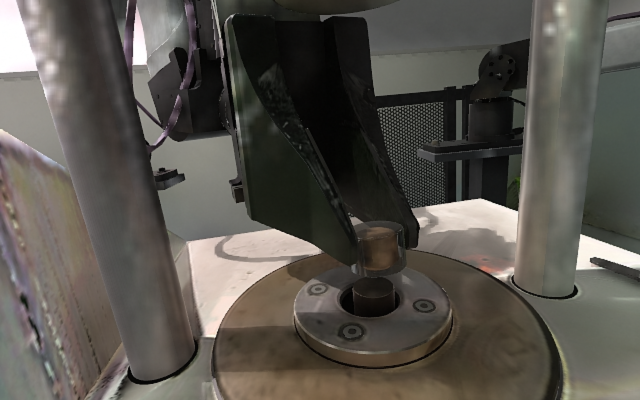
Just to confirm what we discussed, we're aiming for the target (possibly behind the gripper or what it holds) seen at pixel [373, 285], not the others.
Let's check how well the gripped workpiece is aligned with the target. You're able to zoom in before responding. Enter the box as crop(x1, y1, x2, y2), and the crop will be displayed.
crop(320, 200, 440, 320)
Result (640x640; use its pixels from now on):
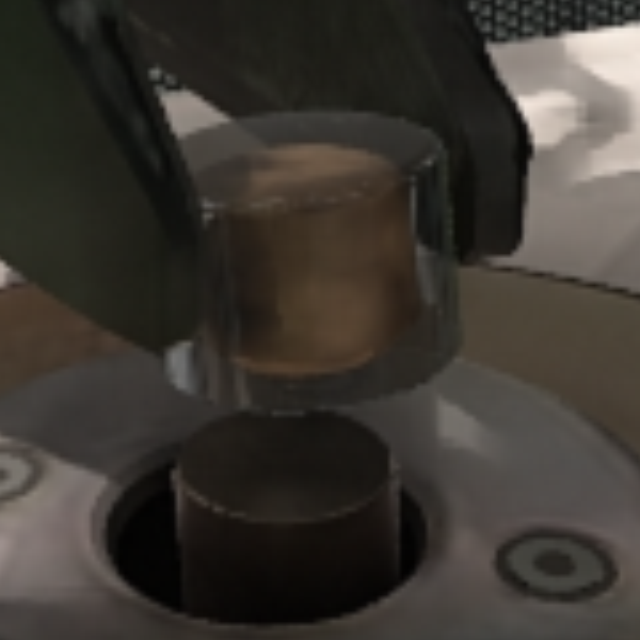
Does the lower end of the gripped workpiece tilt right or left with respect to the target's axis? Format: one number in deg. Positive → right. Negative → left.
3
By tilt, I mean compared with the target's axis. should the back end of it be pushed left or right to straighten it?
right
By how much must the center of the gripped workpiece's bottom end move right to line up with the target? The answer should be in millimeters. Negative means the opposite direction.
-2.5
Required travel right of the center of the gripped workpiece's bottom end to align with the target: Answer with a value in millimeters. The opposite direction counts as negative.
-2.5
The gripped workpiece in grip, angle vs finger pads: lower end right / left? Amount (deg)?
0 degrees
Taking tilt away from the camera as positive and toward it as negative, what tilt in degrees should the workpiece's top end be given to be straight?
-4°
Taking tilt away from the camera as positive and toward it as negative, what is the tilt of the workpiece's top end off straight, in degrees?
+4°
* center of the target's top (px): [282, 457]
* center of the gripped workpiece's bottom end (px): [307, 349]
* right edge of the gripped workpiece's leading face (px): [463, 337]
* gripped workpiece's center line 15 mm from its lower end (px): [287, 172]
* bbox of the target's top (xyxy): [173, 402, 395, 518]
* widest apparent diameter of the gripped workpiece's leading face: 307 px
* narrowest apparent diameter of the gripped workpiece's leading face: 123 px
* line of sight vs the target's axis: 59 degrees
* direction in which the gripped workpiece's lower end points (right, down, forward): [0.14, 0.97, 0.18]
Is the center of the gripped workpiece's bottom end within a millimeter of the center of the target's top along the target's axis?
no
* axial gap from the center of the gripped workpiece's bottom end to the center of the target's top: 10.4 mm
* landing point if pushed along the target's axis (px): [313, 463]
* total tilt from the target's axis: 5 degrees
